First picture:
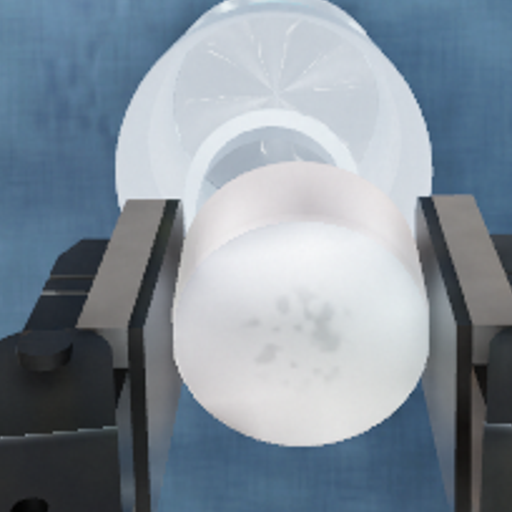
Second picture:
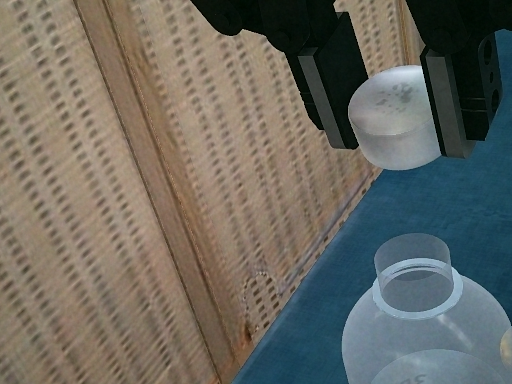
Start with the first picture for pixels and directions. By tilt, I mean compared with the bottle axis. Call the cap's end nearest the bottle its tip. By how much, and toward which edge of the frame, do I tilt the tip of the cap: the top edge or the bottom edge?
15° toward the bottom edge

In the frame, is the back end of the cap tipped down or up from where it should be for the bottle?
down

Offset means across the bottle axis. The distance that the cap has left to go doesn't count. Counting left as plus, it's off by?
-3.8 mm

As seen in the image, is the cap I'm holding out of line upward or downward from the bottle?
upward

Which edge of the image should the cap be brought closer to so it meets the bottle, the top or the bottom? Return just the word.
bottom

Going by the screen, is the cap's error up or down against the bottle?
The error is up on the screen.
